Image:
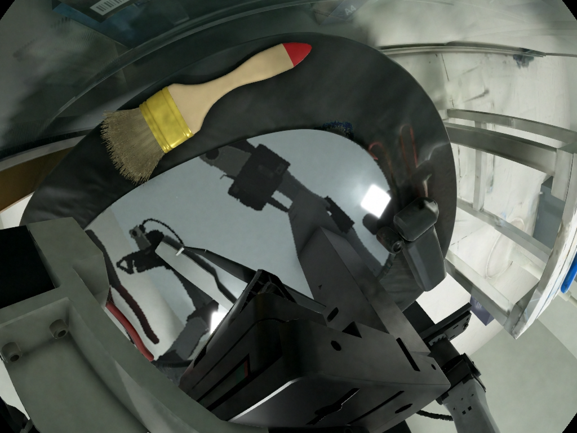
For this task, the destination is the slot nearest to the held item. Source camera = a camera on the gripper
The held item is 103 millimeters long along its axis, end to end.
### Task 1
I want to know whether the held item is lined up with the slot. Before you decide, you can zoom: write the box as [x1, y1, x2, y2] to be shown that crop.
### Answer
[260, 260, 360, 360]
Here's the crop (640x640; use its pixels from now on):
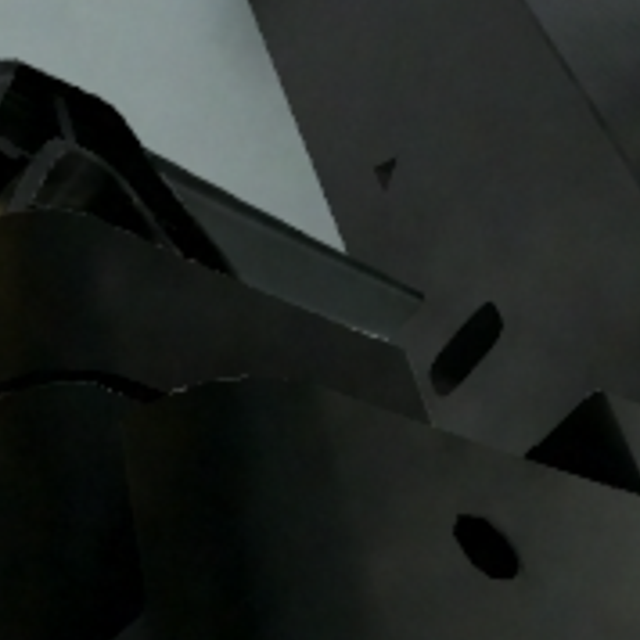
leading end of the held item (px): (403, 316)
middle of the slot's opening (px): (465, 350)
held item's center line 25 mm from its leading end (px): (222, 239)
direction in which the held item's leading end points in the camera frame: [0.80, 0.50, 0.33]
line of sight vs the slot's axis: 51°
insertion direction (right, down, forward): [0.84, 0.41, 0.35]
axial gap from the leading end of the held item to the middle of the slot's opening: 12.6 mm
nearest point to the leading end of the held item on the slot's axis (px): (380, 327)
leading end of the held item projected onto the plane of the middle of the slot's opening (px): (489, 339)
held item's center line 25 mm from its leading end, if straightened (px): (212, 260)
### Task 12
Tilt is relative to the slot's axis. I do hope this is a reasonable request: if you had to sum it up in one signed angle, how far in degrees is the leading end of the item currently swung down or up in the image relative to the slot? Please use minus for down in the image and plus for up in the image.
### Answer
-5°
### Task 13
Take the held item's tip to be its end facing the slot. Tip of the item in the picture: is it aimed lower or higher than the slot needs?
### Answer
lower
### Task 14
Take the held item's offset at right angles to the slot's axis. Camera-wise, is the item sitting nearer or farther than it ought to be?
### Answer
nearer
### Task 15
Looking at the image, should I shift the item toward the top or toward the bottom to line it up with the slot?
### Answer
Shift it toward the bottom of the image.
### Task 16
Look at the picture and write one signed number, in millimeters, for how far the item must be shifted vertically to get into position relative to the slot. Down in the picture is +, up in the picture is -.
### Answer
+1.9 mm
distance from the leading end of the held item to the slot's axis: 4.1 mm
